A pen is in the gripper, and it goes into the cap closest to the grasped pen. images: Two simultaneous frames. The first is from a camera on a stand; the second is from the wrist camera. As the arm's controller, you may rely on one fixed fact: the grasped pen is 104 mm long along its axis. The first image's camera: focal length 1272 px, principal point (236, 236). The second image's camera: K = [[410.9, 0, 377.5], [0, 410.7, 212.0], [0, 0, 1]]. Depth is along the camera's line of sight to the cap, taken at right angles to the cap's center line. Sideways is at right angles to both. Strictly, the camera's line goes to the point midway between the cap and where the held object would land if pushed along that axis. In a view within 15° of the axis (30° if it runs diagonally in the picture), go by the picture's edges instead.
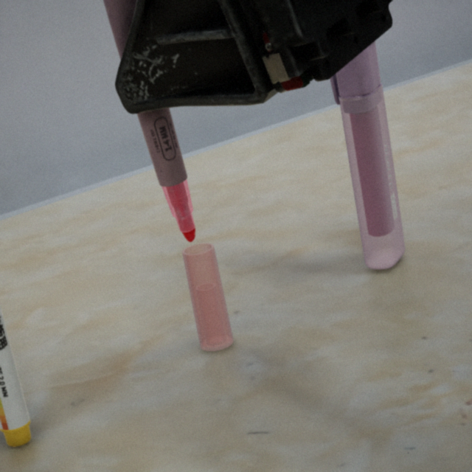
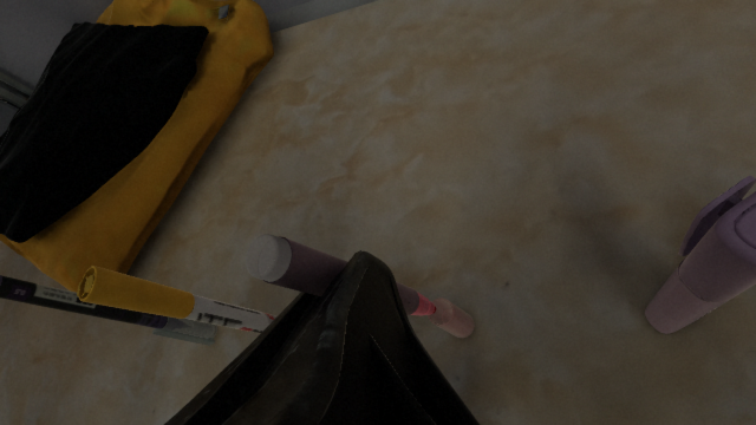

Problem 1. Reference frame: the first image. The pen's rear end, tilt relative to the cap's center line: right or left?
Left
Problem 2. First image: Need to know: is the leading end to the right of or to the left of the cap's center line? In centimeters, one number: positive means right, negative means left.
-0.19
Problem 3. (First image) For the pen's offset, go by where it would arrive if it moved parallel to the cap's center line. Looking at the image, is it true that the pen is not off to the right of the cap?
Yes
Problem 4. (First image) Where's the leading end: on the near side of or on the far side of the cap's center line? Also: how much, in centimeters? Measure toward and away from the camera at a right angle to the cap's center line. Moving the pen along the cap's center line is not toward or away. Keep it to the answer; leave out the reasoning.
0.08 cm to the near side
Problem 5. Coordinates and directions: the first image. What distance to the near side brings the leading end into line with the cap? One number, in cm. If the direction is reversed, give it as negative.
-0.08
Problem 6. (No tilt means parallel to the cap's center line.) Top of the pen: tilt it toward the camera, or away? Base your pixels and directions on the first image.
Away
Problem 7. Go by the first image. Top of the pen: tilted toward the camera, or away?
Toward
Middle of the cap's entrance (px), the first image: (197, 249)
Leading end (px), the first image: (191, 241)
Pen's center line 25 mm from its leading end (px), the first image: (174, 183)
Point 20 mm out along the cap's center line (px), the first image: (188, 200)
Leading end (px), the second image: (433, 309)
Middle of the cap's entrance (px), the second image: (440, 311)
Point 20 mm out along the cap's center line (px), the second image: (426, 303)
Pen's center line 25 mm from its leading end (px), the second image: (408, 301)
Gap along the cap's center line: 0.37 cm
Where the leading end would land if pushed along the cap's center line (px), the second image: (436, 311)
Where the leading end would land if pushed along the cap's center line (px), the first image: (193, 250)
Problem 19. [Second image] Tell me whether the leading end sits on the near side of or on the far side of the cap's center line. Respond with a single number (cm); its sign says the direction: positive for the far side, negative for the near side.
0.19
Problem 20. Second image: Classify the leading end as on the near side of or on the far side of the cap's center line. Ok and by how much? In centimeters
0.19 cm to the far side
